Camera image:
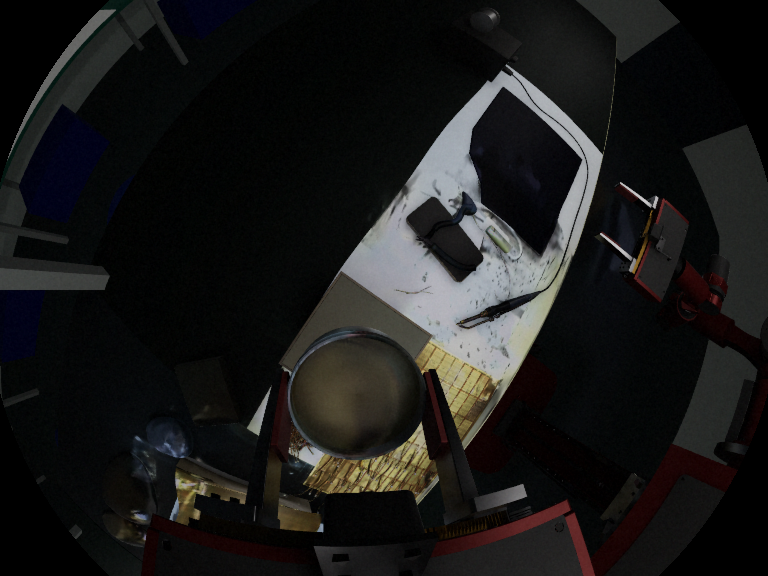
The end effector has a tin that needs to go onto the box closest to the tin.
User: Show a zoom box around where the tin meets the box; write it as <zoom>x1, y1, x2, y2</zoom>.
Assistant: <zoom>150, 160, 480, 490</zoom>
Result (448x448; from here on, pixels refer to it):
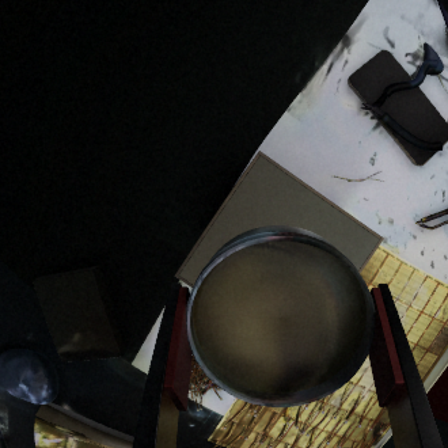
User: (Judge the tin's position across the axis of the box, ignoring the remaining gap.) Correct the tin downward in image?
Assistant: Yes
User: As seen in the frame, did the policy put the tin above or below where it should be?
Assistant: Above
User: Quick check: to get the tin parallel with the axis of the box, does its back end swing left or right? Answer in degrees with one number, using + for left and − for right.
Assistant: -1
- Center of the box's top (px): [280, 259]
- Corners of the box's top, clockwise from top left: [259, 149], [385, 238], [300, 355], [173, 275]
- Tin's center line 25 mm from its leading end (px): [281, 326]
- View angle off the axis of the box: 13°
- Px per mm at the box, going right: 1.2
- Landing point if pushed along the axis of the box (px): [270, 240]
